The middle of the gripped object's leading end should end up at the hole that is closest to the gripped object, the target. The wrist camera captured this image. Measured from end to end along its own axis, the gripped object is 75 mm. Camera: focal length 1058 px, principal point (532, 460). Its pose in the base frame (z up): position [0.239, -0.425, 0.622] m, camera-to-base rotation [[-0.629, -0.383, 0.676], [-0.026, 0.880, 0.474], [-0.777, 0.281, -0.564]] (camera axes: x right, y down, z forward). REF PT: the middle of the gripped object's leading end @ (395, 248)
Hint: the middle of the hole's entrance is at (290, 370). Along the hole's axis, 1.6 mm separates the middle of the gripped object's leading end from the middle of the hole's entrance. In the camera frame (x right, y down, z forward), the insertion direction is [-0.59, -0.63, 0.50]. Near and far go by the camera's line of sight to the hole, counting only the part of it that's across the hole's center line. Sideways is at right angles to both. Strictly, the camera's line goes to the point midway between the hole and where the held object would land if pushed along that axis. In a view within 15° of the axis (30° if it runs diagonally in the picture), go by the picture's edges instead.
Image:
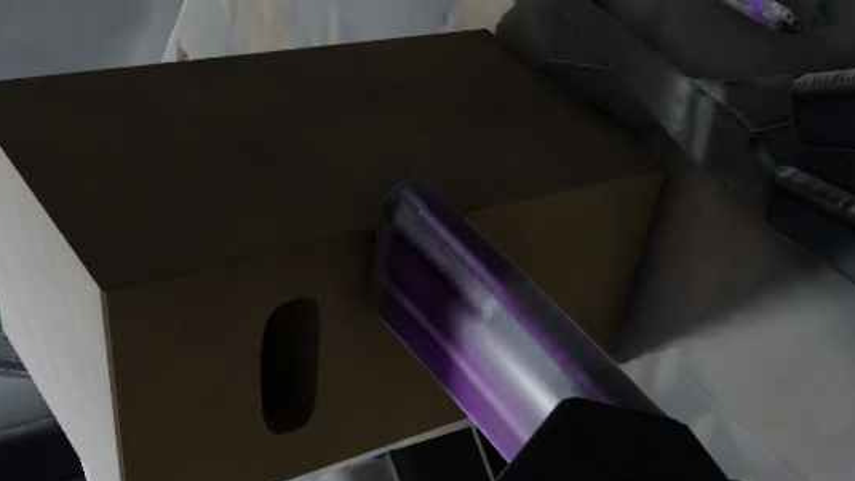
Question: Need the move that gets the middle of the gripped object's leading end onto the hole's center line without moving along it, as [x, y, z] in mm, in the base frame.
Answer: [5.7, 17.7, 13.8]
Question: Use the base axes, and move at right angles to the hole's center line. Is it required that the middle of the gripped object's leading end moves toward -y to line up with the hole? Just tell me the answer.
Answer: no
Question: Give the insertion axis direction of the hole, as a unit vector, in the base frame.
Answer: [0.95, -0.30, 0.00]
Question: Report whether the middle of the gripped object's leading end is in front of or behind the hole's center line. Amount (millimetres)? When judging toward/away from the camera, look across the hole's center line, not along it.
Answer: in front, 6.2 mm
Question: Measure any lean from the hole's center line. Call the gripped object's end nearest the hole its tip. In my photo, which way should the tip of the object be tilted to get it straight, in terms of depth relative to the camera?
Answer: Away from the camera
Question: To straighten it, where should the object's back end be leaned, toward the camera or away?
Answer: It should be leaned toward the camera.
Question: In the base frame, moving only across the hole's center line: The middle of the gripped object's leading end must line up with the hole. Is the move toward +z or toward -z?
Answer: +z
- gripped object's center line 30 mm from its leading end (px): (521, 388)
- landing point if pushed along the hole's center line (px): (389, 242)
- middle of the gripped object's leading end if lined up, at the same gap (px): (295, 376)
